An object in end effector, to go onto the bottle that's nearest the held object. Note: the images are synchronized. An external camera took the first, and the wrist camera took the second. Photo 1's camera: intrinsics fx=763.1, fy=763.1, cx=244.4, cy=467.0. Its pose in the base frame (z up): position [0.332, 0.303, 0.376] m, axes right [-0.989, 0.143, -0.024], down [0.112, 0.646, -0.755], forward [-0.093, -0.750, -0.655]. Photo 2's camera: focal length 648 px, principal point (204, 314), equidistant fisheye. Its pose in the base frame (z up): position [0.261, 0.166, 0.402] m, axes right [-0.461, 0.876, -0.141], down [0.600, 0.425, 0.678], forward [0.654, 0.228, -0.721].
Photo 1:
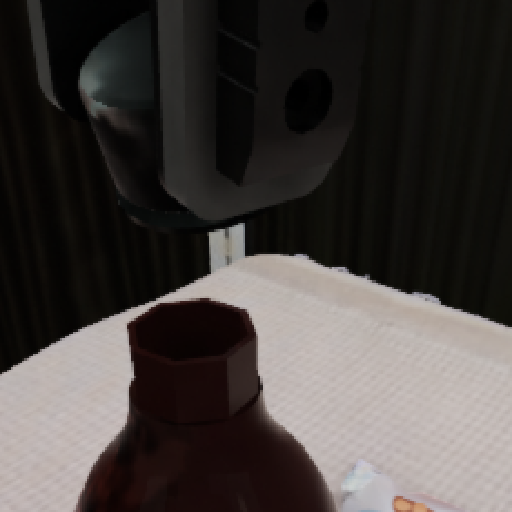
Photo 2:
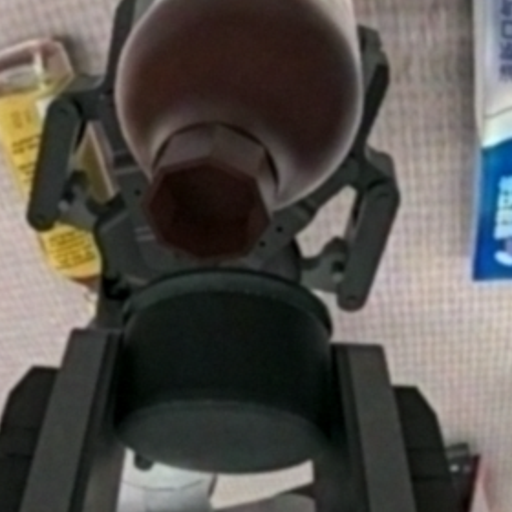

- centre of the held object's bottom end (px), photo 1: (213, 168)
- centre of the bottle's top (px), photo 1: (191, 328)
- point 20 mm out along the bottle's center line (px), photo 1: (182, 219)
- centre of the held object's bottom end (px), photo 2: (227, 326)
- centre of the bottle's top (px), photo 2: (205, 213)
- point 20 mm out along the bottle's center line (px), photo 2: (187, 285)
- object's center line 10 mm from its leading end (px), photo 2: (224, 390)
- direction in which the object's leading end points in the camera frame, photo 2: [0.07, -0.86, 0.51]
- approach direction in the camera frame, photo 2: [0.14, -0.68, 0.72]
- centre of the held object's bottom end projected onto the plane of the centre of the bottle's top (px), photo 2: (247, 209)
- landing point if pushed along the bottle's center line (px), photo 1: (222, 343)
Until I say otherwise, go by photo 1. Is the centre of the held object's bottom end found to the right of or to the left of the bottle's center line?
right
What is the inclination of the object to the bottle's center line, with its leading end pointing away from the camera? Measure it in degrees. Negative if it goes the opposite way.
12
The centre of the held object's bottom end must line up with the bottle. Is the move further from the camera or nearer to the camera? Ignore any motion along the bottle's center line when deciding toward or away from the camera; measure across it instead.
further
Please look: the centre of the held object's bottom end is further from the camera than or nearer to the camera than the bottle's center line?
nearer
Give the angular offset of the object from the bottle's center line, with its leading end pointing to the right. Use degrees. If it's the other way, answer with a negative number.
11
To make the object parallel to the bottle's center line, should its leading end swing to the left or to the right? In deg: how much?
left, 11 deg
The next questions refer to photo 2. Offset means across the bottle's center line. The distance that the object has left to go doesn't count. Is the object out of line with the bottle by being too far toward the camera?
Yes
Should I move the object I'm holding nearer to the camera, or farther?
I should move it farther.
